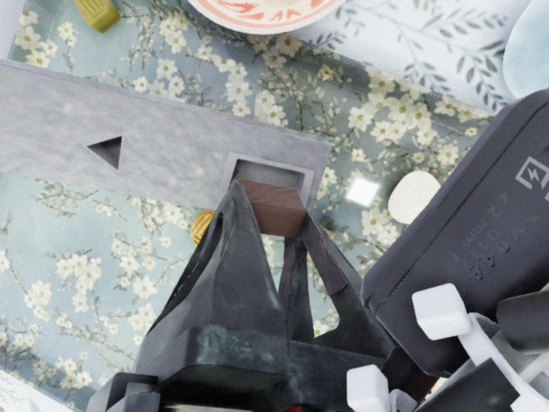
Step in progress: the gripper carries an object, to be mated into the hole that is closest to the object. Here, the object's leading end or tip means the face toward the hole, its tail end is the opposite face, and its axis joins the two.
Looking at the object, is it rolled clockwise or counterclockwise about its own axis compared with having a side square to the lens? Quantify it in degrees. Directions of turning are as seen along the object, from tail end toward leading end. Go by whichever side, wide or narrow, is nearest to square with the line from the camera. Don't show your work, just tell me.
clockwise, 29°
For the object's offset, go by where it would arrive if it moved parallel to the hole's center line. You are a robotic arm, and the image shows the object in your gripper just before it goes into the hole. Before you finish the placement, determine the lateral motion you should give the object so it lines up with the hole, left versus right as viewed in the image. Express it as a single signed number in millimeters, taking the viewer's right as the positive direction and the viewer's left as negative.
+4.8 mm
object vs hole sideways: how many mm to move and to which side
4.8 mm, right
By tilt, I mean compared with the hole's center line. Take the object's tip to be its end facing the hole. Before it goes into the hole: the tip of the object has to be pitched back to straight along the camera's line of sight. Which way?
Away from the lens
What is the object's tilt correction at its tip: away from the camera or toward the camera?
The tip needs 12° away from the camera.
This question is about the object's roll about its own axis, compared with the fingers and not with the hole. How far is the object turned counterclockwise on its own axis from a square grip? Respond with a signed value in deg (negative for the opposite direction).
14
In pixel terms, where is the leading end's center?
[261, 194]
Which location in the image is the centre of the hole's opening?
[267, 183]
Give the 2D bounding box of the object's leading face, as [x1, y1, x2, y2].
[224, 177, 294, 211]
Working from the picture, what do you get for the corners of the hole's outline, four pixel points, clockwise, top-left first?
[235, 157], [307, 173], [297, 207], [227, 193]
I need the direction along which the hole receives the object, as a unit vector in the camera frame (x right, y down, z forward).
[-0.15, -0.38, 0.91]
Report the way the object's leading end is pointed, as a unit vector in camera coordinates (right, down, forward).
[-0.17, -0.57, 0.80]
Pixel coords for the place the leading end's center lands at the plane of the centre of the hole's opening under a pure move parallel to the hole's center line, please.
[258, 187]
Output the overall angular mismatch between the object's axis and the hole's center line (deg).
13°
